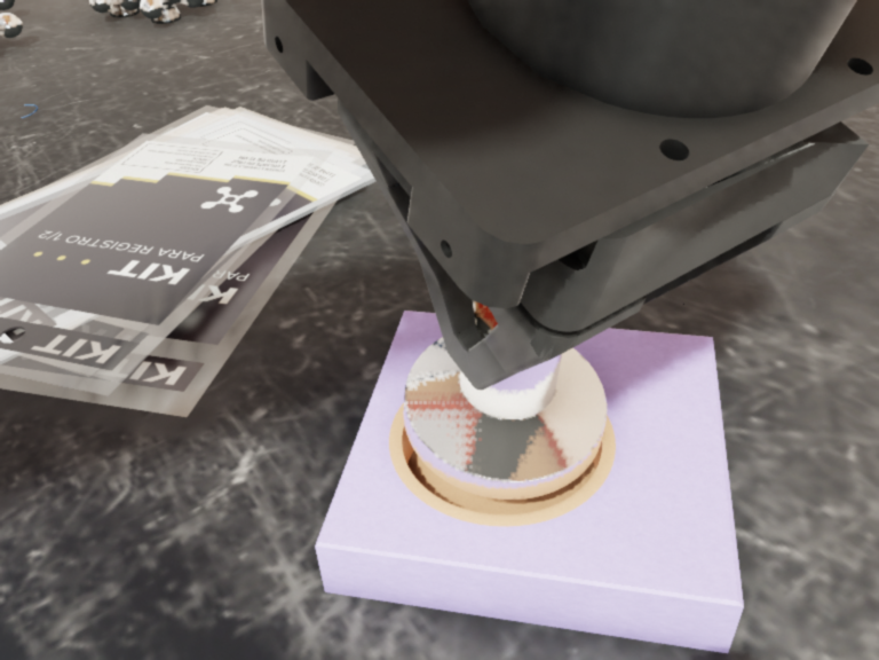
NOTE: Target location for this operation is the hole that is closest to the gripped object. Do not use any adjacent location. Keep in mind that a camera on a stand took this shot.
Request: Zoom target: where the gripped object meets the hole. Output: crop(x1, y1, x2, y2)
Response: crop(310, 230, 660, 580)
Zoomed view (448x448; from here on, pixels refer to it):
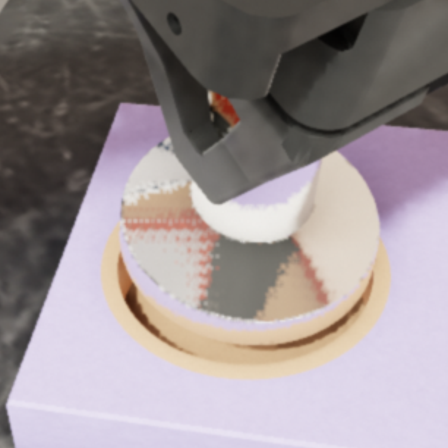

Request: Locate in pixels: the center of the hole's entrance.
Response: (244, 262)

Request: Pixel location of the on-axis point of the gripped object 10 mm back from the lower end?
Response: (250, 206)

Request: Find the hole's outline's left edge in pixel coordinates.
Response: (118, 259)

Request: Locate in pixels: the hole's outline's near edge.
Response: (242, 364)

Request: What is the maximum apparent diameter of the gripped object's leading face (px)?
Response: 256 px

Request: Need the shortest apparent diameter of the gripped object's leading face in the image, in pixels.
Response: 202 px

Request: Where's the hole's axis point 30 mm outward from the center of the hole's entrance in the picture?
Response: (245, 160)

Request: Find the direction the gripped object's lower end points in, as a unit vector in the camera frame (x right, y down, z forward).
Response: [-0.03, 0.69, 0.73]

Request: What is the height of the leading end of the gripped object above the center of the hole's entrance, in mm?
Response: 7.4 mm

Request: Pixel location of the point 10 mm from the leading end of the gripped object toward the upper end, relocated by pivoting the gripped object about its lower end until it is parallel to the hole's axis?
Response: (247, 201)

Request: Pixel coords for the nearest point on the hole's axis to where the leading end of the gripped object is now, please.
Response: (244, 239)

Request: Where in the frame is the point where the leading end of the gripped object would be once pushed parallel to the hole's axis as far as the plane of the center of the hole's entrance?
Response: (246, 258)

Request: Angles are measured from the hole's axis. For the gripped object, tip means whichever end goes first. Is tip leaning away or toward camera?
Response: away

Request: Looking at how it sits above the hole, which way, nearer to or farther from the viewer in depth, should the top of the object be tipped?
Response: Away from the viewer

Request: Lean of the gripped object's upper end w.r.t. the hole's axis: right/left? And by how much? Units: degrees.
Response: Right, 4.4°

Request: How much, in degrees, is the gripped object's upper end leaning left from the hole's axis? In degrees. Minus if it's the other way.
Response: -4.4

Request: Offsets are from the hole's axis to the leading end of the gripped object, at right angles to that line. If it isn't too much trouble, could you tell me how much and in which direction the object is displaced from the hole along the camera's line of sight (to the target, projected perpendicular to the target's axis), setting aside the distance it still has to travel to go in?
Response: 1.5 mm away from the camera

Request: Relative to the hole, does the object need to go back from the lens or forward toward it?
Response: Forward toward the lens, 1.5 mm.
